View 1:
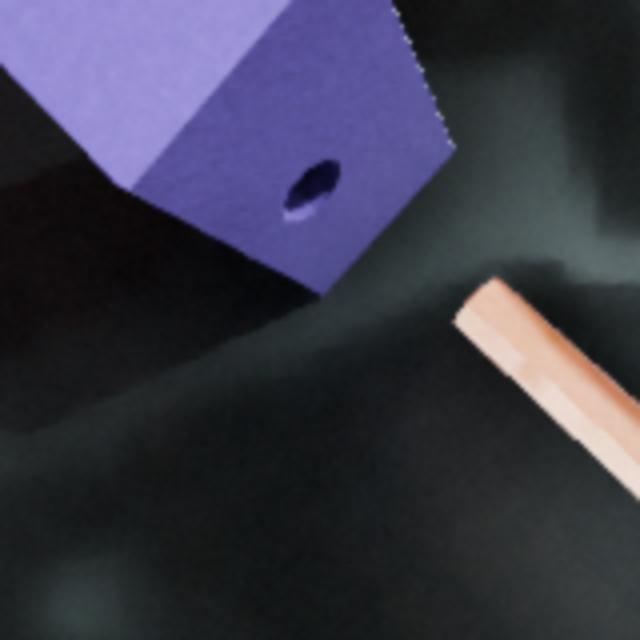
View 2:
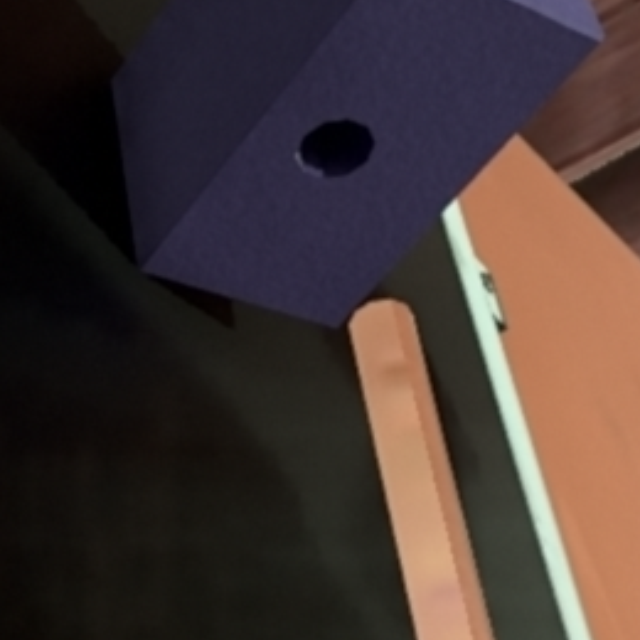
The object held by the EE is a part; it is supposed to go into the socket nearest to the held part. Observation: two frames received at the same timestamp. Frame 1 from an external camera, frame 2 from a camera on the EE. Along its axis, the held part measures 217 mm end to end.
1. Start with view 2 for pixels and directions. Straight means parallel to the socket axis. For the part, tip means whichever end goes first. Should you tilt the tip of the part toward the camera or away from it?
toward
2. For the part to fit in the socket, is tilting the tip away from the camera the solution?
No
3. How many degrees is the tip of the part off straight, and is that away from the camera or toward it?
2°, away from the camera
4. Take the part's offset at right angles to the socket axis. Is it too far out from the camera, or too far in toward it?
Too far out from the camera, 4.1 mm.
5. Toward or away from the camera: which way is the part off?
Away from the camera
